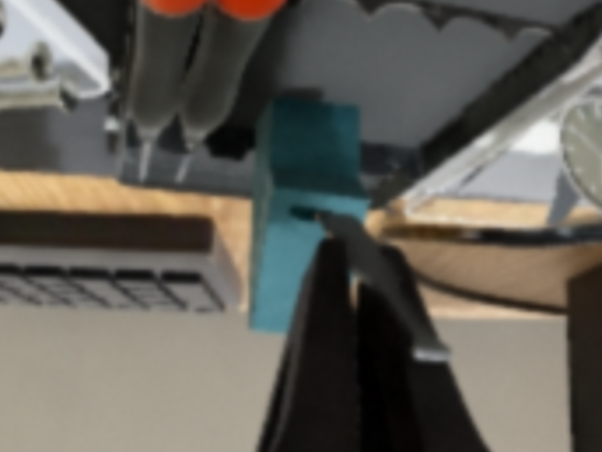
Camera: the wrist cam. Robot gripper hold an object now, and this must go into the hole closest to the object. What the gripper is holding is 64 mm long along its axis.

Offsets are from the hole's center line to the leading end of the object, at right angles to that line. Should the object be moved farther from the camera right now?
Yes
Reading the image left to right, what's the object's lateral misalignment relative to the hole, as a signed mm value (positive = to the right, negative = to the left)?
+4.3 mm
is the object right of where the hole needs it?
yes
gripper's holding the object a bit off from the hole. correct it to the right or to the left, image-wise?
to the left
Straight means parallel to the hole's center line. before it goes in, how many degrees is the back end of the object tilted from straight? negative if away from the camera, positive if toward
+5°
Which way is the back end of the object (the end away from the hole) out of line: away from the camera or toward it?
Toward it
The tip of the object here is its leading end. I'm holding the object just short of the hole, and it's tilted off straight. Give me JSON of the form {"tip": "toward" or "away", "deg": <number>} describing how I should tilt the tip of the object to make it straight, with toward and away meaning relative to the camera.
{"tip": "toward", "deg": 5}
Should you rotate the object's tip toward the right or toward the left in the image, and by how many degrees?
Toward the right, 4°
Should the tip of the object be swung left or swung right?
It should be swung right.
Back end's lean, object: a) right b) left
a
